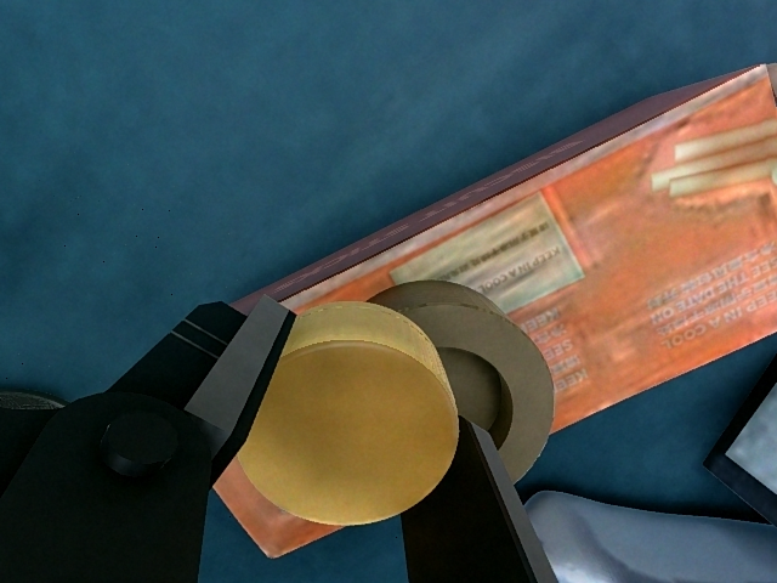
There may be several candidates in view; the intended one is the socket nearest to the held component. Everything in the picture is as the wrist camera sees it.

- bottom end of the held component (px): x=350, y=388
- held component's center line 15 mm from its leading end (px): x=348, y=434
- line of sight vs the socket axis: 33.0°
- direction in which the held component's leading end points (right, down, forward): [-0.06, -0.32, 0.95]
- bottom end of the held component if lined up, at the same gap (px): x=454, y=470
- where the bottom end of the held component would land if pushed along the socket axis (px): x=354, y=348
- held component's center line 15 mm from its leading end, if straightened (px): x=347, y=429

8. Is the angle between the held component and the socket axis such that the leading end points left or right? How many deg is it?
left, 0.2°

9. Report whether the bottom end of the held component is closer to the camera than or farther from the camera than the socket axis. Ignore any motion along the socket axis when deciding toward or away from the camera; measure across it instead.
closer

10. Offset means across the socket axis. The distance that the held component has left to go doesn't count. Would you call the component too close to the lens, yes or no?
Yes

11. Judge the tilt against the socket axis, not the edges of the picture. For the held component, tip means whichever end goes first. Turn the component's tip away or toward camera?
away
